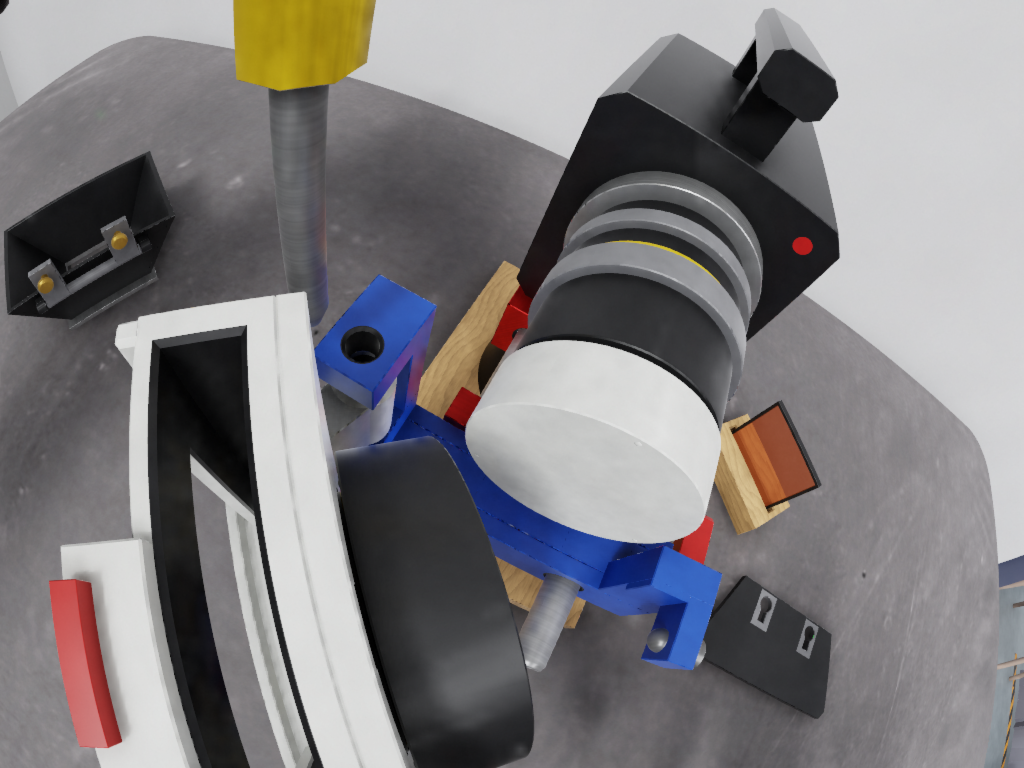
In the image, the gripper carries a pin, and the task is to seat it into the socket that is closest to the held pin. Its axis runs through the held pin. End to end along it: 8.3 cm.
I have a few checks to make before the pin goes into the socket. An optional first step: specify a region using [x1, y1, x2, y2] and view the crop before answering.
[180, 140, 400, 360]
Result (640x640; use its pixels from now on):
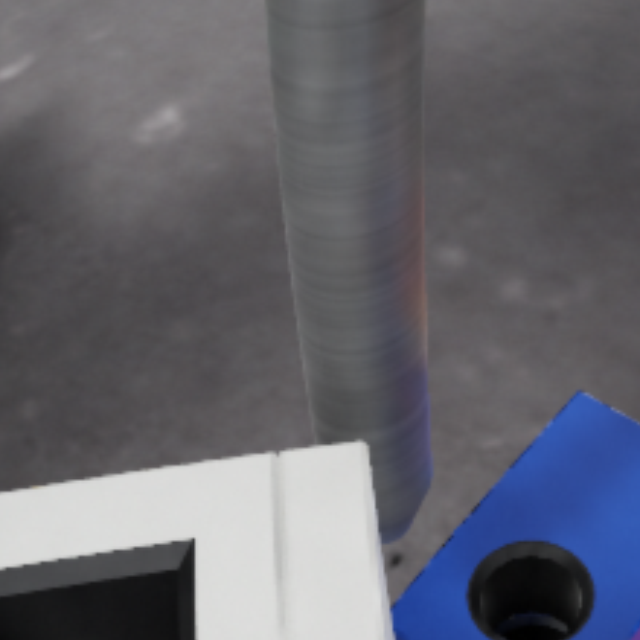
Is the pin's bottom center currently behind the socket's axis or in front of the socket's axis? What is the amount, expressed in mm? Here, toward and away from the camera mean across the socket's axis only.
In front, 0.6 mm
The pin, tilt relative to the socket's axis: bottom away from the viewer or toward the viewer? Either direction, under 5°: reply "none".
none
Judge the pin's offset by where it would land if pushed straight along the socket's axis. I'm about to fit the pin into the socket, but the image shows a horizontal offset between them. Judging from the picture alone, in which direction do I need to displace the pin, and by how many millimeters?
Right, 9.9 mm.
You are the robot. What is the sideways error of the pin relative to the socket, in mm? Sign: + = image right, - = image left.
-9.9 mm
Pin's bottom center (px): (382, 519)
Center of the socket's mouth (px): (530, 595)
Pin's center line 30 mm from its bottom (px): (351, 166)
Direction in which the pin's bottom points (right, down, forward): [-0.28, 0.44, 0.85]
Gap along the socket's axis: 11.6 mm
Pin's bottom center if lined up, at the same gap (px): (531, 500)
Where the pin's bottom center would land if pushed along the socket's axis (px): (395, 613)
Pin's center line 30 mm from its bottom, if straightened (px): (345, 161)
